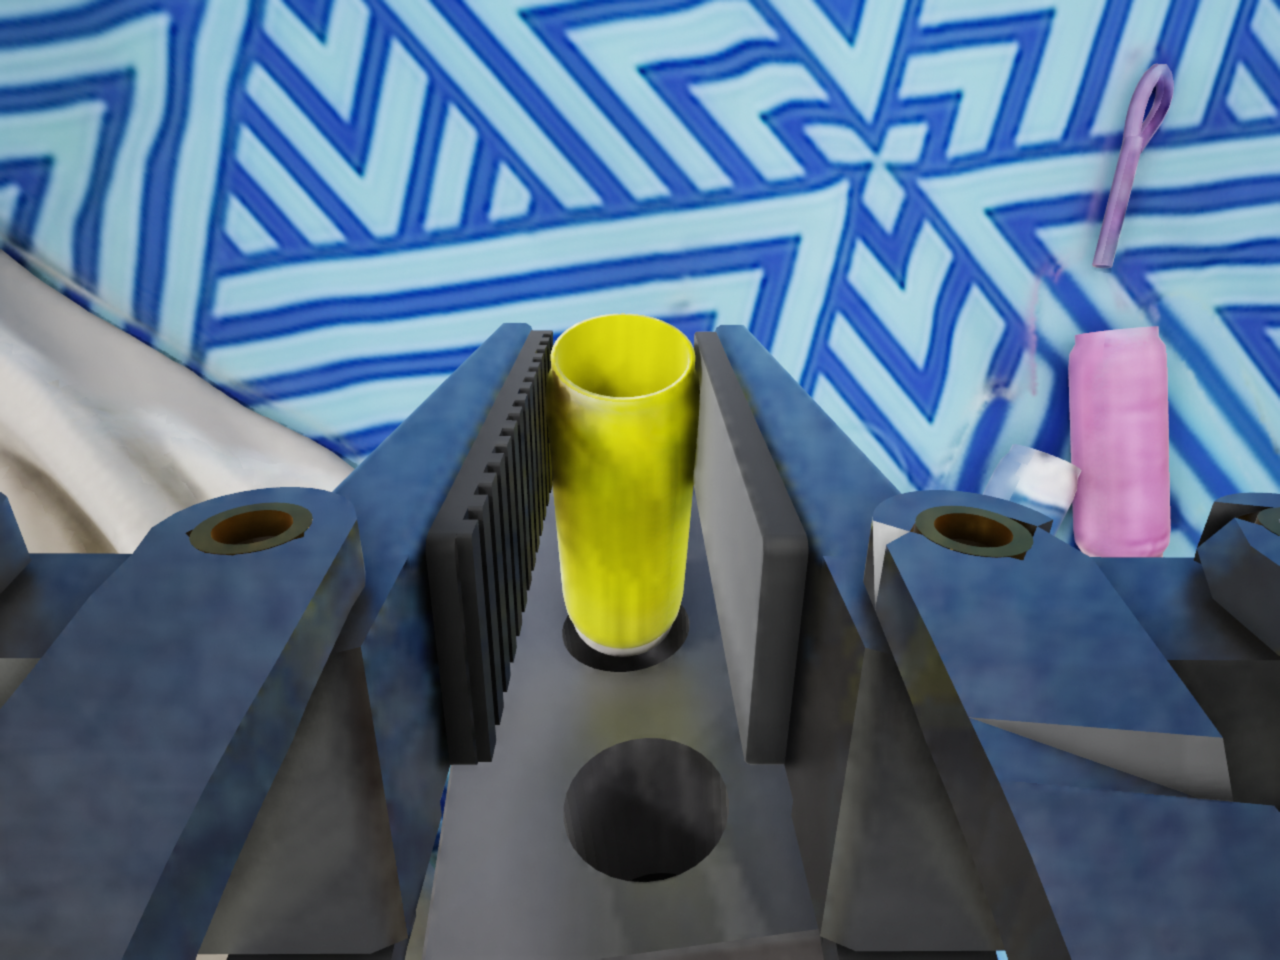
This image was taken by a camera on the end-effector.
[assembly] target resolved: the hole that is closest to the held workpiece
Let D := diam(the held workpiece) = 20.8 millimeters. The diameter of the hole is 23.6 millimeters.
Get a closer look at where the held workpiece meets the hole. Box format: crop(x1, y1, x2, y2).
crop(200, 150, 910, 860)
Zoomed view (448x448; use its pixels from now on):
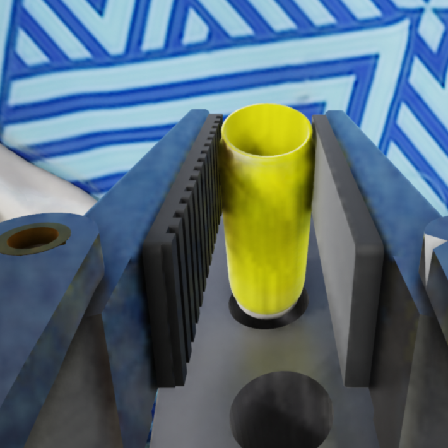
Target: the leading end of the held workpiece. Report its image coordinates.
[267, 291]
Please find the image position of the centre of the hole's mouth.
[268, 300]
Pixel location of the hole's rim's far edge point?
[265, 275]
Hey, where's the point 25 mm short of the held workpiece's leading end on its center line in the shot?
[267, 234]
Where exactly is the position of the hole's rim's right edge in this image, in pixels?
[308, 295]
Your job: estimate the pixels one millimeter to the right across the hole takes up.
3.4
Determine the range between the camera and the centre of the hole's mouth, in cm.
14.6 cm
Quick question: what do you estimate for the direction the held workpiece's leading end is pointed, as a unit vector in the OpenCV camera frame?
[-0.02, 0.69, 0.72]
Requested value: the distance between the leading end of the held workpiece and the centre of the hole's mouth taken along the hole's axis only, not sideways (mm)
5.0 mm
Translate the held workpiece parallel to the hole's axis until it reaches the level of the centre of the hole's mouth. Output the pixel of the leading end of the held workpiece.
[268, 305]
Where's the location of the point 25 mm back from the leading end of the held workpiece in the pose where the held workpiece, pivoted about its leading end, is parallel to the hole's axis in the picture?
[258, 216]
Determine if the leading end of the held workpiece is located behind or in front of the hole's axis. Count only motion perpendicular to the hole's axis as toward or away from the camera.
In front
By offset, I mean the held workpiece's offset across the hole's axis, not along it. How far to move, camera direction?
2.0 mm away from the camera.
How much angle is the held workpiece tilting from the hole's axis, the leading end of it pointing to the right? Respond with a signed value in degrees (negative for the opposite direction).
-4
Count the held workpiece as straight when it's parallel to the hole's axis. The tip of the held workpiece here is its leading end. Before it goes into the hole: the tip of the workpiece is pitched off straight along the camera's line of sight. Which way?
Away from the lens
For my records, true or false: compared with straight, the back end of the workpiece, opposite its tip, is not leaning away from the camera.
True
